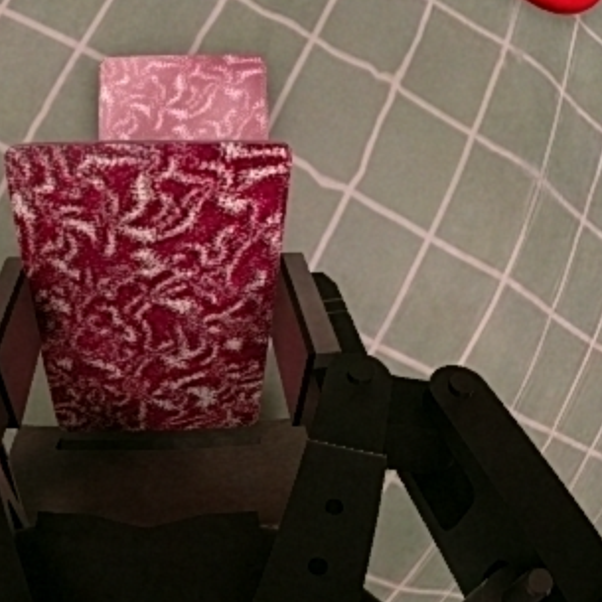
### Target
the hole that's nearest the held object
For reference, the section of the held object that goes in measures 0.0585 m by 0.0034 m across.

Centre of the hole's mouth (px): (158, 444)
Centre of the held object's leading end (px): (159, 428)
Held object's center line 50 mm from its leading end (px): (152, 296)
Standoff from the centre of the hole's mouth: 3.6 mm
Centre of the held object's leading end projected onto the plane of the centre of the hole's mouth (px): (159, 437)
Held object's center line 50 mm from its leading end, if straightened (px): (153, 269)
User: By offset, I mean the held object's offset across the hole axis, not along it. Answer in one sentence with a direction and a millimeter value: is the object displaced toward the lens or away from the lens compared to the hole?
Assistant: It is displaced 3.2 mm away from the lens.
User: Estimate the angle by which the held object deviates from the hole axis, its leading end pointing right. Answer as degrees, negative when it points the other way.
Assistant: 0
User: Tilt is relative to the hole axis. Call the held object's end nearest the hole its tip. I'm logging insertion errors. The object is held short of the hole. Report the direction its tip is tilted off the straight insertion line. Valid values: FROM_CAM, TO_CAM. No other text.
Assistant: FROM_CAM
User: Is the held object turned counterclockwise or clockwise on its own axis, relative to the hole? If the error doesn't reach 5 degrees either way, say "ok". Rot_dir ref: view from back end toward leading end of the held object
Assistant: ok
